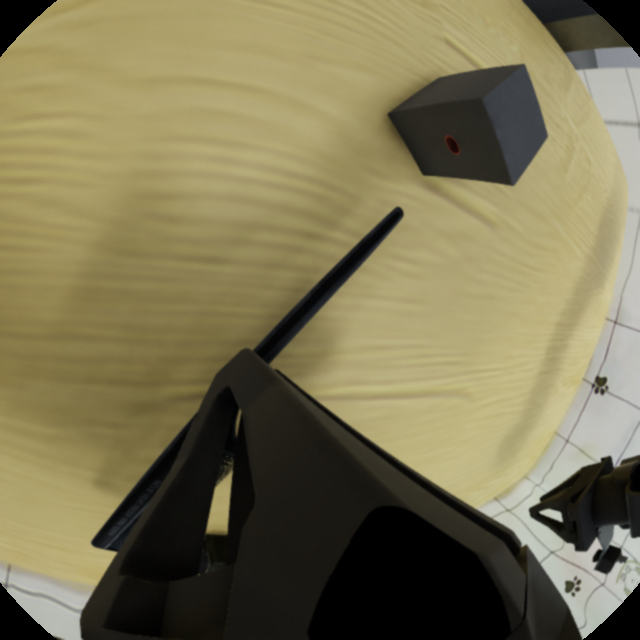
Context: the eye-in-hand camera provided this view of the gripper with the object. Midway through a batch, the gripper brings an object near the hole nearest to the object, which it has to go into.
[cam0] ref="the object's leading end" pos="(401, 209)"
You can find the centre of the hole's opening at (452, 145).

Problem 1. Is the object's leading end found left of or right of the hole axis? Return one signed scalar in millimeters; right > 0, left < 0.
3.4
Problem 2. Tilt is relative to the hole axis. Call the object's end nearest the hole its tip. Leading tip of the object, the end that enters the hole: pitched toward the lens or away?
Away
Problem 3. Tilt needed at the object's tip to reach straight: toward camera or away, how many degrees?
Toward, 4°
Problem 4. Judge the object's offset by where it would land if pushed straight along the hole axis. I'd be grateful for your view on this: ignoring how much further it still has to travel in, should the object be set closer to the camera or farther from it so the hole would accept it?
closer
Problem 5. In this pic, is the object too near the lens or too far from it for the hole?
Too far
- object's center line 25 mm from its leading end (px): (351, 261)
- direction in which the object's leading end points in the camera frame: [0.69, -0.72, 0.05]
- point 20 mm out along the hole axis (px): (422, 174)
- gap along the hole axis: 34.5 mm
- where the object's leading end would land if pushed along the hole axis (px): (455, 155)
